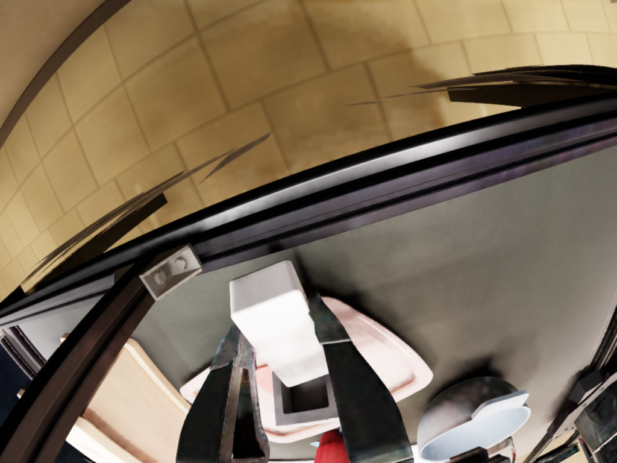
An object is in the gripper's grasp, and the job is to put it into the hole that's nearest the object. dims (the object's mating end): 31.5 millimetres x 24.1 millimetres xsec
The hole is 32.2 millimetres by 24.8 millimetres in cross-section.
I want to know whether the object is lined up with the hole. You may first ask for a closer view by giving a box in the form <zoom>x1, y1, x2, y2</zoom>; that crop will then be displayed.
<zoom>170, 190, 410, 430</zoom>
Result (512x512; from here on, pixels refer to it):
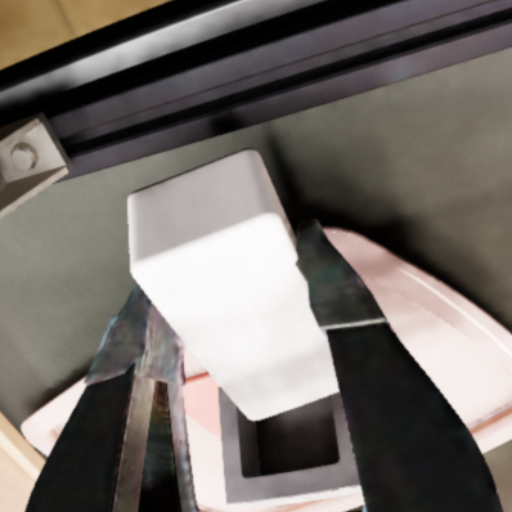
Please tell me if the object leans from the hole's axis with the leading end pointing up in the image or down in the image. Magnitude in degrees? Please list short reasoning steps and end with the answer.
Leading end at [293, 371]
50 mm back along its center line: [231, 269]
If it were straight, that would be at [184, 325]
The difference has a component of 68.0 px up in the image
At about 4.35 px/mm, that's 68.0 / 4.35 = 15.6 mm
Its back end leans asin(15.6 / 50) = 18° that way, so its leading end points down in the image
Answer: 18° down
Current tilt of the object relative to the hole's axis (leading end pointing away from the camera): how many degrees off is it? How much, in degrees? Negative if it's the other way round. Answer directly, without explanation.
+6
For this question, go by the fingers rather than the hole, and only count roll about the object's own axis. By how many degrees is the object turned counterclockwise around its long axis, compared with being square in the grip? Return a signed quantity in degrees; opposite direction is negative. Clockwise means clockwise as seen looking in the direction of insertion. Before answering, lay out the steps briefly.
Across its leading end, its midline runs from [243, 389] to [344, 352]
Square in the fingers, that would run from [242, 381] to [346, 360]
So it's rolled about 10° counterclockwise
Answer: +10
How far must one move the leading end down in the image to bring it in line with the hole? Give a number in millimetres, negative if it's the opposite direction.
+17.9
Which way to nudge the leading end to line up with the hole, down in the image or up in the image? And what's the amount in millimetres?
17.9 mm down
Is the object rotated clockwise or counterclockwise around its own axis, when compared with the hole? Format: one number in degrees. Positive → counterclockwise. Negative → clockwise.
+14
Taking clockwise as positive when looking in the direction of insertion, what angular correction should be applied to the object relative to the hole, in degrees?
14°
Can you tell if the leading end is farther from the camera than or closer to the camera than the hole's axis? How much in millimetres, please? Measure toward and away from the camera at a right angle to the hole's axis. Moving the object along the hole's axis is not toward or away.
0.8 mm closer
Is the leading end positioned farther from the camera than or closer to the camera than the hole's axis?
closer
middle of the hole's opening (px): [284, 431]
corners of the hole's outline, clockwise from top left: [235, 402], [328, 380], [340, 462], [242, 479]
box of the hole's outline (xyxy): [235, 380, 340, 479]
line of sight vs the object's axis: 33°
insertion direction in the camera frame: [0.48, 0.56, 0.67]
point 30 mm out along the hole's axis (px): [225, 417]
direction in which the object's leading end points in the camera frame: [0.28, 0.79, 0.54]
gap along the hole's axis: 7.3 mm
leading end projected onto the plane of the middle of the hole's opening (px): [305, 376]
